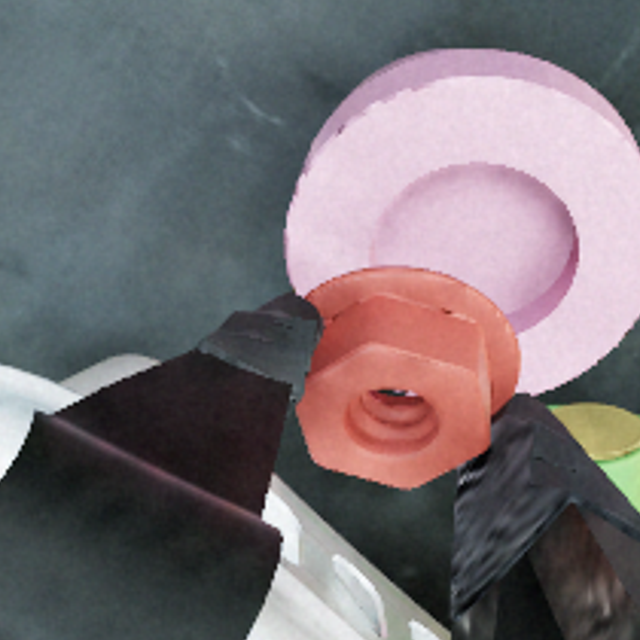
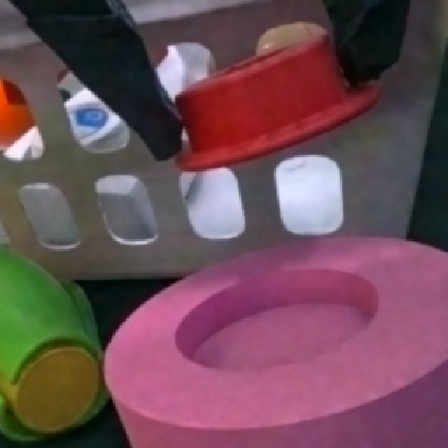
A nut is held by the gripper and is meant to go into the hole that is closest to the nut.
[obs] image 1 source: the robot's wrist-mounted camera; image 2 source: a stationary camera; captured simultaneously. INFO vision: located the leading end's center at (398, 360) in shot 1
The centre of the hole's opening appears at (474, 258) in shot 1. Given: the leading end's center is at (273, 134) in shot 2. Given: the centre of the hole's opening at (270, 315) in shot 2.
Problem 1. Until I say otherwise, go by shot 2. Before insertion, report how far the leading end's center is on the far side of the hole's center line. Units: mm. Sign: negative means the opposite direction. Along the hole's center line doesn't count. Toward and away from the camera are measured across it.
6
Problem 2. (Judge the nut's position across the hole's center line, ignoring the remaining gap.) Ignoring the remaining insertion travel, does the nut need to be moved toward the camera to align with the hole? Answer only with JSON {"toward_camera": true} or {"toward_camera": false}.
{"toward_camera": true}
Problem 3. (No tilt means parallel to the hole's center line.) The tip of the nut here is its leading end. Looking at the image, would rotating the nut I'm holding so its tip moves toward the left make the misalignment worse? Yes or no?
No
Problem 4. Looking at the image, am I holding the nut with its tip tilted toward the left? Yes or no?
No
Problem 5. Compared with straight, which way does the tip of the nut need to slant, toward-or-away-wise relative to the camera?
Away from the camera
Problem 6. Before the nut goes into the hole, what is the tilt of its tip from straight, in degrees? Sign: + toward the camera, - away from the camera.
+4°
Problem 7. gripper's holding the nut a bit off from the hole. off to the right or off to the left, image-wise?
to the right
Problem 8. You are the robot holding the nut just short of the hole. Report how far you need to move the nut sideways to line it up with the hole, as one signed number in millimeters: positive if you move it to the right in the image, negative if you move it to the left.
-10 mm
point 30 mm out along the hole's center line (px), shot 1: (477, 364)
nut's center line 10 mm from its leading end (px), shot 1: (392, 409)
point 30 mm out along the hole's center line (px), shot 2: (220, 163)
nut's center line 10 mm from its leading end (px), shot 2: (254, 79)
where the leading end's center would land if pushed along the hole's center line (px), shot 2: (320, 287)
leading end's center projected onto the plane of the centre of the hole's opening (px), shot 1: (408, 254)
